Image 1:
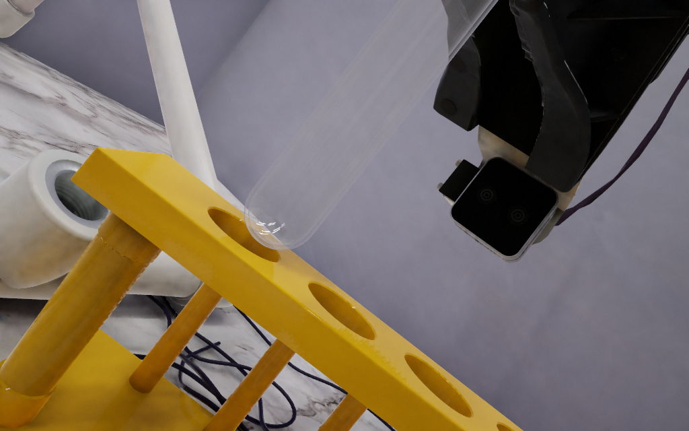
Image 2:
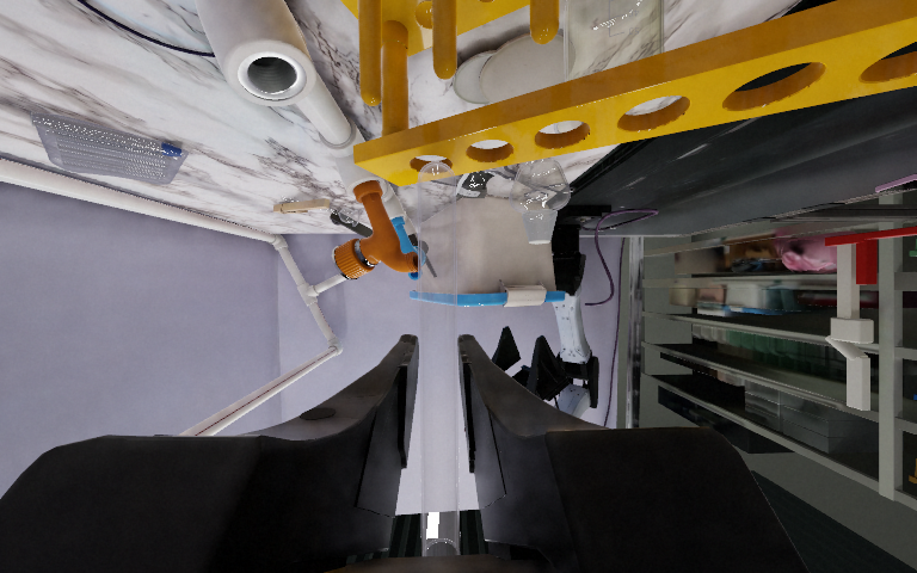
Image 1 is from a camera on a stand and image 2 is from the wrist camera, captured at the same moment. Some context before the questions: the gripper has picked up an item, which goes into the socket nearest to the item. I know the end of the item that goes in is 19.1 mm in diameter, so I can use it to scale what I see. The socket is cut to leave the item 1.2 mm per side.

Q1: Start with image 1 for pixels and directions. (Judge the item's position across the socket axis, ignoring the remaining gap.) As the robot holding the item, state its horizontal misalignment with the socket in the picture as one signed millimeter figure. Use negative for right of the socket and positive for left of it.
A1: -4.1 mm
